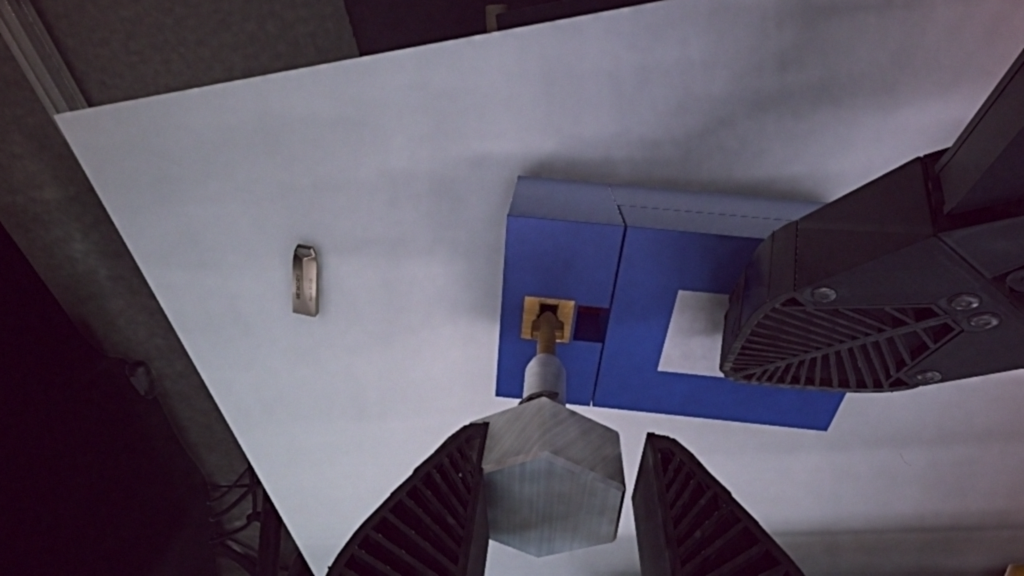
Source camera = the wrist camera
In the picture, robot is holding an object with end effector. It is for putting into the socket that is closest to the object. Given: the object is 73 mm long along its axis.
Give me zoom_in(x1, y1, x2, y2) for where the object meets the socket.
zoom_in(470, 250, 610, 390)
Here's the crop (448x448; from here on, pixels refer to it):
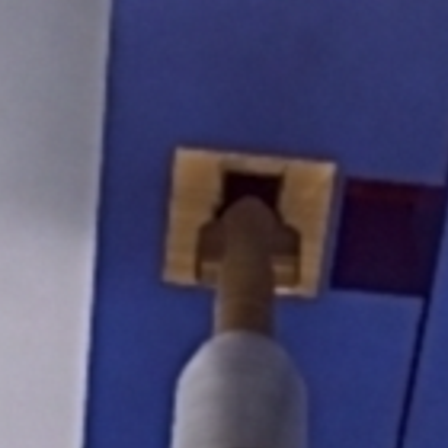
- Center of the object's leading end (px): (250, 206)
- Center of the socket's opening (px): (247, 225)
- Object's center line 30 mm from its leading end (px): (241, 401)
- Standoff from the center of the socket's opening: 2.7 mm
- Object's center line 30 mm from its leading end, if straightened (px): (247, 373)
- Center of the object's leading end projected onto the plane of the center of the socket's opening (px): (250, 194)
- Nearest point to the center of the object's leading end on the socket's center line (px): (247, 237)
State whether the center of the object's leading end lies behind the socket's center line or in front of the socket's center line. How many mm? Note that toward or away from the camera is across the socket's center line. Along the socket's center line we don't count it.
In front, 4.0 mm
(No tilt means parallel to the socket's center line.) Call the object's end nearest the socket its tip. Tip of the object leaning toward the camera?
Yes
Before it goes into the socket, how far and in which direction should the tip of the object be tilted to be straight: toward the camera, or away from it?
6° away from the camera
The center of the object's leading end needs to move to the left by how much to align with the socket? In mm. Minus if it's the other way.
0.3
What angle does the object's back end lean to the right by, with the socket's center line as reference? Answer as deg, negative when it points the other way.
-1
